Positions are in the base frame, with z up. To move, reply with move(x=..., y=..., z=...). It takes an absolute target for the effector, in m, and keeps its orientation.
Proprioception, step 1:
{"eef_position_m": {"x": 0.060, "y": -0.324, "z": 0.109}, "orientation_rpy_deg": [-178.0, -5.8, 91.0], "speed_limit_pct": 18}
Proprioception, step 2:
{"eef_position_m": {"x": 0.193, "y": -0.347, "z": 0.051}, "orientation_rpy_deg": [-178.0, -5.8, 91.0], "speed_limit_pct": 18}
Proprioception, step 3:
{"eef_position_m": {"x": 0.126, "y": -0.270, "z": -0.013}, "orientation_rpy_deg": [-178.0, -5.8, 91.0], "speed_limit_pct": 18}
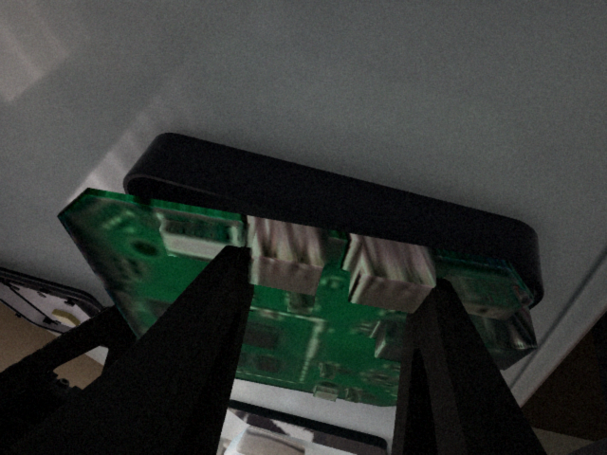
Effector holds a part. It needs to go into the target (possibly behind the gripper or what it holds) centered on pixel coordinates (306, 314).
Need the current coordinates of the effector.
{"x": 0.126, "y": -0.270, "z": -0.013}

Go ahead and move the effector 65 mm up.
move(x=0.126, y=-0.270, z=0.052)

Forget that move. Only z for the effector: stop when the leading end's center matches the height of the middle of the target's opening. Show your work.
Now at {"x": 0.126, "y": -0.270, "z": -0.013}
Move by {"x": 0.000, "y": 0.000, "z": -0.014}
x: 0.126 + 0.000 = 0.126
y: -0.270 + 0.000 = -0.270
z: -0.013 - 0.014 = -0.027
So: move(x=0.126, y=-0.270, z=-0.027)

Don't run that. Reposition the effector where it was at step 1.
move(x=0.060, y=-0.324, z=0.109)
